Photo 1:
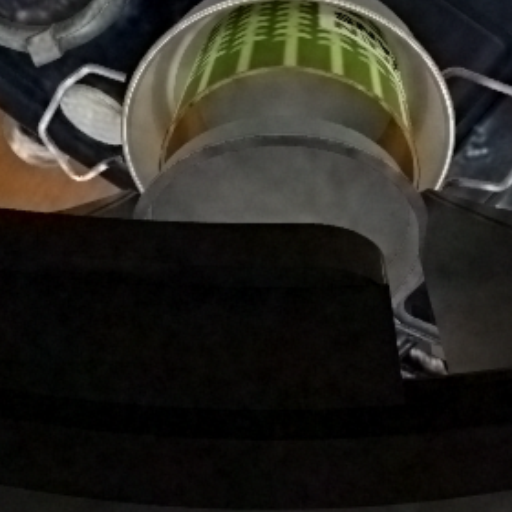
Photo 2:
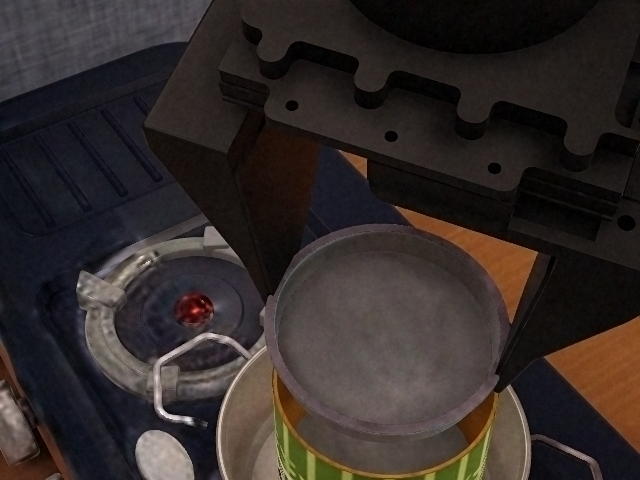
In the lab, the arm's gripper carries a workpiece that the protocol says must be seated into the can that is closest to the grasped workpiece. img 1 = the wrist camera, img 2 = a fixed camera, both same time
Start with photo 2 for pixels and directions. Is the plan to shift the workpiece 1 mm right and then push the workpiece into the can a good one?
No. Swing the workpiece's rear end 6° away from the camera, pivoting on its leading end. Then make that move, and slide it straight in.
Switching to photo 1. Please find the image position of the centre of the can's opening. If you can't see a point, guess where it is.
[288, 181]
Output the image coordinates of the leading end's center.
[280, 220]
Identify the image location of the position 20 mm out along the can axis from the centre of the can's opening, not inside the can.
[285, 231]
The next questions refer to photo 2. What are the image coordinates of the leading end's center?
[384, 342]
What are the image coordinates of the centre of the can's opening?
[385, 378]
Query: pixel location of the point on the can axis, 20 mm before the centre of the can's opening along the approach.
[389, 334]
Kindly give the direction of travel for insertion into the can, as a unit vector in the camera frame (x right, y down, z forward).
[-0.01, 0.68, 0.73]
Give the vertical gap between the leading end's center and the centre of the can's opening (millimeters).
16
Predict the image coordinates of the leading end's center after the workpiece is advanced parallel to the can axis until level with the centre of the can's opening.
[381, 377]
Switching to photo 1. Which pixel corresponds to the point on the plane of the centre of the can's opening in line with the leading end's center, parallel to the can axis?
[283, 182]
